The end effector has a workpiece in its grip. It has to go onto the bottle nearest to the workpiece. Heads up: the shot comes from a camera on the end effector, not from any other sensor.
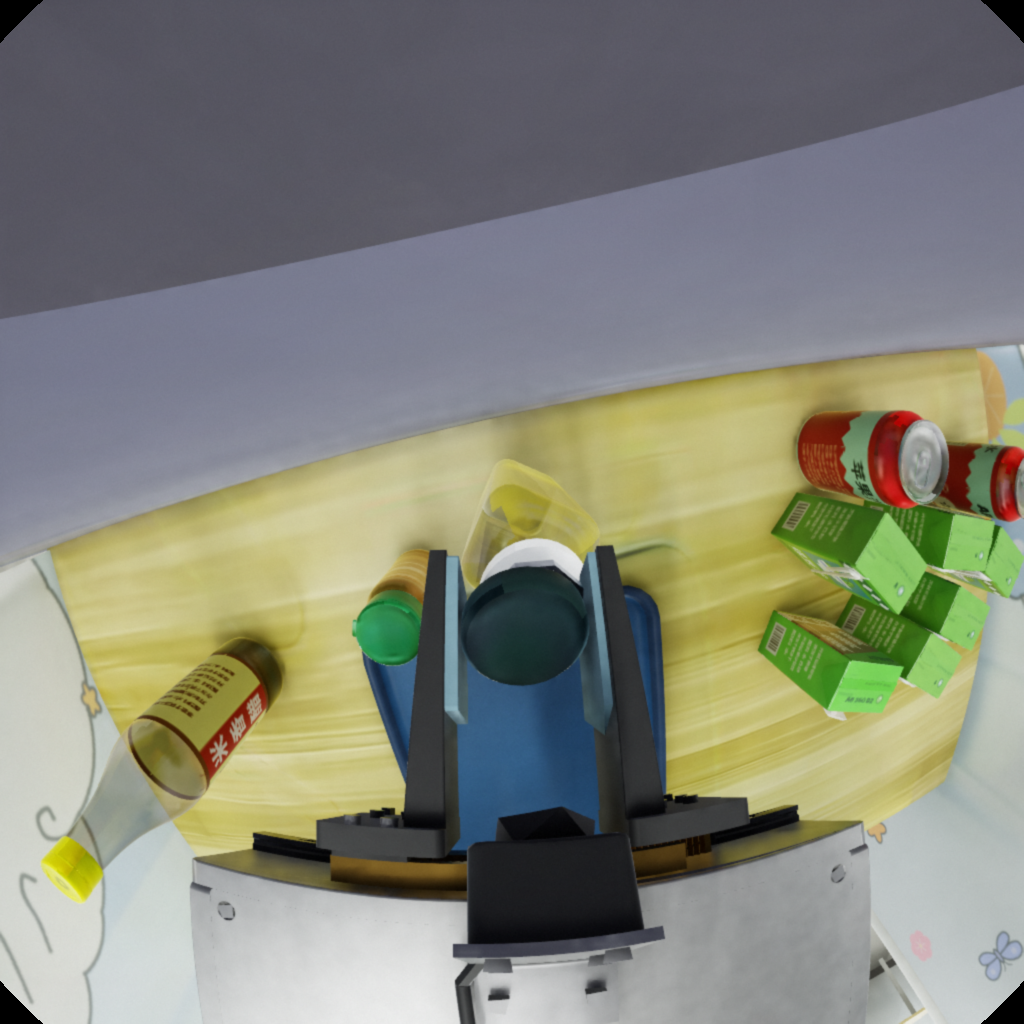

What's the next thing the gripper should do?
Tilt the workpiece's rear end 9° closer to the camera, pivoting on its leading end. Shift the workpiece 4.2 mm right. Then slide it straight on.
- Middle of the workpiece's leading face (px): (523, 621)
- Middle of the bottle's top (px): (538, 611)
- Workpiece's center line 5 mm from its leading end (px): (524, 631)
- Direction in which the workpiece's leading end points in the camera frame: [-0.04, -0.32, 0.95]
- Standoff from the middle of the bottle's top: 4.2 mm
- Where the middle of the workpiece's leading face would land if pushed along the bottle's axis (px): (522, 615)
